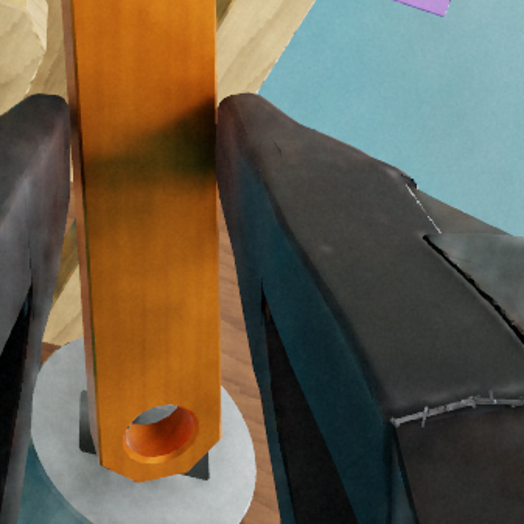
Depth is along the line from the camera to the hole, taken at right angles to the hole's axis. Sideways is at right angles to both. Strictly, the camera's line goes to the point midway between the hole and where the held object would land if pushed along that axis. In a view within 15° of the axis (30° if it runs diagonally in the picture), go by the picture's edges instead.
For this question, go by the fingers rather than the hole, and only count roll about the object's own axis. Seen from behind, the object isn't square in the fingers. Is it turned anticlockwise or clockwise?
anticlockwise

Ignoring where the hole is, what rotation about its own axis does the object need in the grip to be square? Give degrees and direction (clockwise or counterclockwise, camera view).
14° clockwise

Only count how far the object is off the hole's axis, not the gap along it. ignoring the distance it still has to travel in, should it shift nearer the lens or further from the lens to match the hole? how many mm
further from the lens, 5.1 mm

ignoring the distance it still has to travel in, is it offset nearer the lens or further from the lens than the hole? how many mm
nearer the lens, 5.1 mm

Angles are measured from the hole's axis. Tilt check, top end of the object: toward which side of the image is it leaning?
Left

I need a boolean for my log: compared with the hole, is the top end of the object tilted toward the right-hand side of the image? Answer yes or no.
no

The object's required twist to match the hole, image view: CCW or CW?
CW
